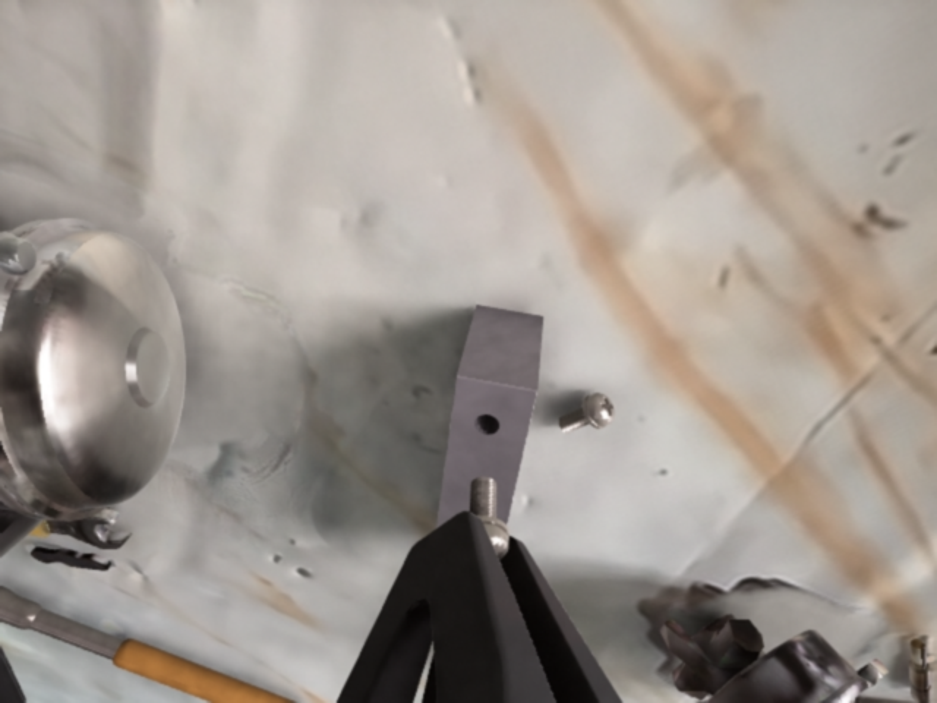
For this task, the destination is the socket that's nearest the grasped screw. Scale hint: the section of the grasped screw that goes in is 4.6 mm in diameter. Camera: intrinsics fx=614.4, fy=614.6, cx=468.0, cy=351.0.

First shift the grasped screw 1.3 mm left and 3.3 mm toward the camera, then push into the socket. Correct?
Not yet. That move goes the wrong way. Swing the grasped screw's tail end 7 degrees left and 7 degrees toward the camera, pivoting on its leading end. Shift the grasped screw 1.3 mm left and 3.3 mm away from the camera. Then slide it straight in.
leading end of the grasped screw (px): [483, 483]
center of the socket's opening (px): [486, 424]
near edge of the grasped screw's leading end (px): [485, 474]
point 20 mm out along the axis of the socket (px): [474, 492]
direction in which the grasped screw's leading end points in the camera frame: [0.04, -0.63, 0.77]
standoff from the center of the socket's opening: 20.5 mm
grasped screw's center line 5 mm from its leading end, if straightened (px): [480, 503]
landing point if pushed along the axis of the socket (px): [495, 413]
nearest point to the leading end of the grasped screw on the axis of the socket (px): [474, 494]
